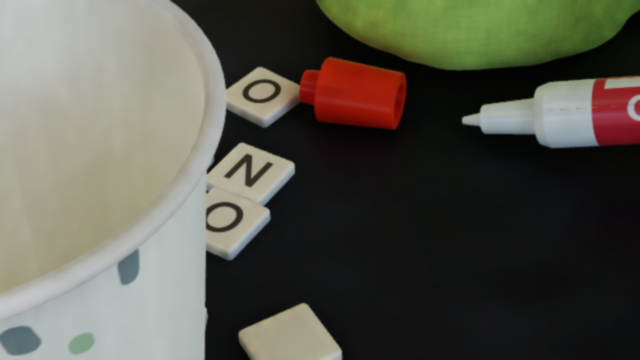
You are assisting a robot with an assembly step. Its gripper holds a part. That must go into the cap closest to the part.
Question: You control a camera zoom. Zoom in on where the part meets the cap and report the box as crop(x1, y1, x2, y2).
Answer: crop(340, 0, 550, 210)
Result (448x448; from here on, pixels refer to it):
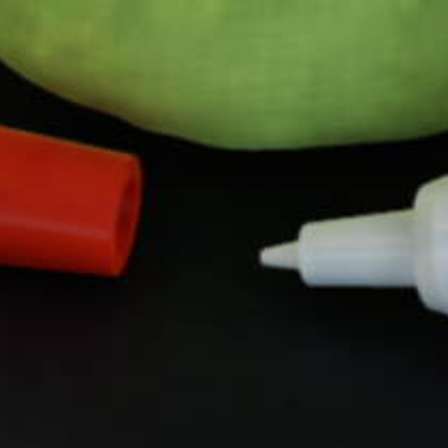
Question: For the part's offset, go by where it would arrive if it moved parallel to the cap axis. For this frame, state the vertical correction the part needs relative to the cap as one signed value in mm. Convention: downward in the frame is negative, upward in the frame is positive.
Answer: +2.5 mm
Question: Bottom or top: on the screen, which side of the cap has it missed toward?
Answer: bottom
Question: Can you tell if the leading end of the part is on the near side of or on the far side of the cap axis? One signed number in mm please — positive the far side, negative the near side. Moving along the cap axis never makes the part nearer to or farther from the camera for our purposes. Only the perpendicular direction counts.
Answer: 2.6
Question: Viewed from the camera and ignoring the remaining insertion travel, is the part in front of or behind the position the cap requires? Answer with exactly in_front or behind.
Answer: behind
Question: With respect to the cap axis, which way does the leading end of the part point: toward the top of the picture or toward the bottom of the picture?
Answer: Down
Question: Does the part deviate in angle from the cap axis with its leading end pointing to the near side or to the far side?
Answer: Far side
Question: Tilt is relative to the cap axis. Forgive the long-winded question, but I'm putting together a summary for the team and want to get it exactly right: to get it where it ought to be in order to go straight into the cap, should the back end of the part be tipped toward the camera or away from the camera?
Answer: Away
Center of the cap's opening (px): [126, 216]
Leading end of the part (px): [261, 257]
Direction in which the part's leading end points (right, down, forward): [-0.90, 0.04, 0.43]
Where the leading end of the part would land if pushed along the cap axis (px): [127, 235]
